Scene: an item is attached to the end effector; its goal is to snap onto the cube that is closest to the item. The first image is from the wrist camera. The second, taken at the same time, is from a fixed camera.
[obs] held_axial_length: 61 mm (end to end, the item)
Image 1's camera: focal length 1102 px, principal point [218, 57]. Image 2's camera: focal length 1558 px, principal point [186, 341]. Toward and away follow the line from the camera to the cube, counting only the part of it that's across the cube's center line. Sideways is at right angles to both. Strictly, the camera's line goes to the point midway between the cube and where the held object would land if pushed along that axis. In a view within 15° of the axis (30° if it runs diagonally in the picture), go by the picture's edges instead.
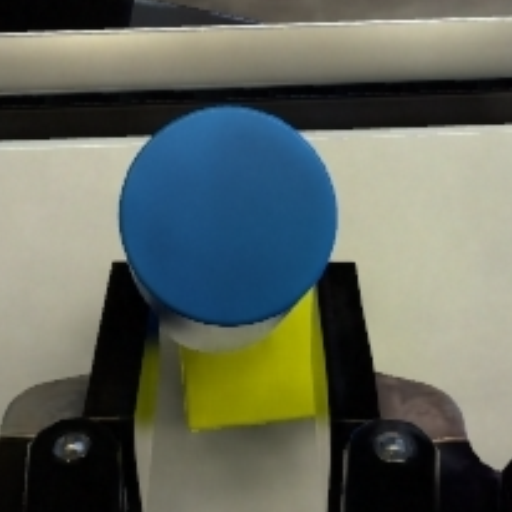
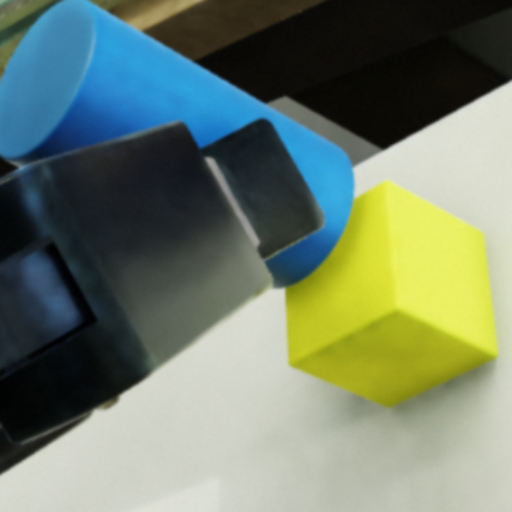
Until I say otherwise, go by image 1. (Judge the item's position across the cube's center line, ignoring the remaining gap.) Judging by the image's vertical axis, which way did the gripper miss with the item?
Up
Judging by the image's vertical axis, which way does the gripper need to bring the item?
Down
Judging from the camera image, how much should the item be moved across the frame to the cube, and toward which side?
7.2 mm toward the right
